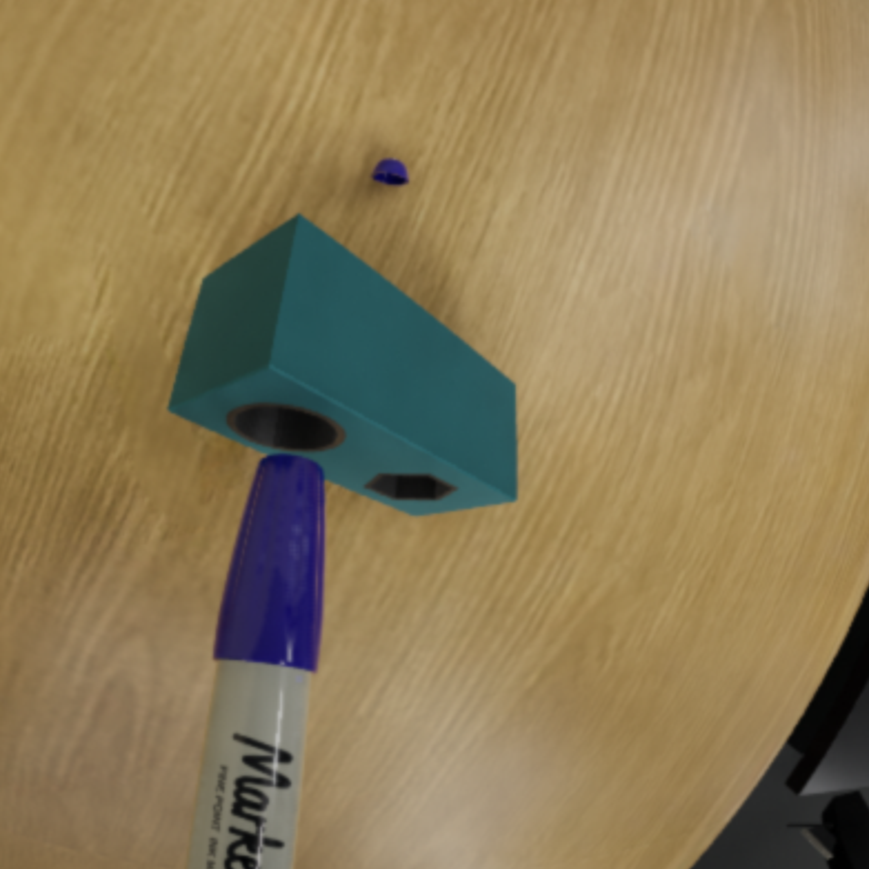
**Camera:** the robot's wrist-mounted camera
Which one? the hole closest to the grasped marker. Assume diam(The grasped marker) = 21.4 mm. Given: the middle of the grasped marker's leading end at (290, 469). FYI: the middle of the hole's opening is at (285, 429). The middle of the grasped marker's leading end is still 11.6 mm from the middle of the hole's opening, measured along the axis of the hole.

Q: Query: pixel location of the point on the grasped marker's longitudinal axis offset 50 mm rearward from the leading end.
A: (261, 694)

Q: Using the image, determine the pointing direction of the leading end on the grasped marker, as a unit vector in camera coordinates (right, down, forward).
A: [0.10, -0.83, 0.55]

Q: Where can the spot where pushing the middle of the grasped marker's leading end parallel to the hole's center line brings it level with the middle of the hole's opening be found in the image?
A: (297, 422)

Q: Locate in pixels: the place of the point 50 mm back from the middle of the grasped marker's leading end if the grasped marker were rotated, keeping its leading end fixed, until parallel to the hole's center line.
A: (257, 693)

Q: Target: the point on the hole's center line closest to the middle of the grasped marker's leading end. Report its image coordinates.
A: (278, 475)

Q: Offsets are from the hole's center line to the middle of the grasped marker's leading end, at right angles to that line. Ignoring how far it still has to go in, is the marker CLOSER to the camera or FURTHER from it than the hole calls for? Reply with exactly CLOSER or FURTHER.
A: CLOSER

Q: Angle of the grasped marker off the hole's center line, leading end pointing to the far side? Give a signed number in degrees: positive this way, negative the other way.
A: 7
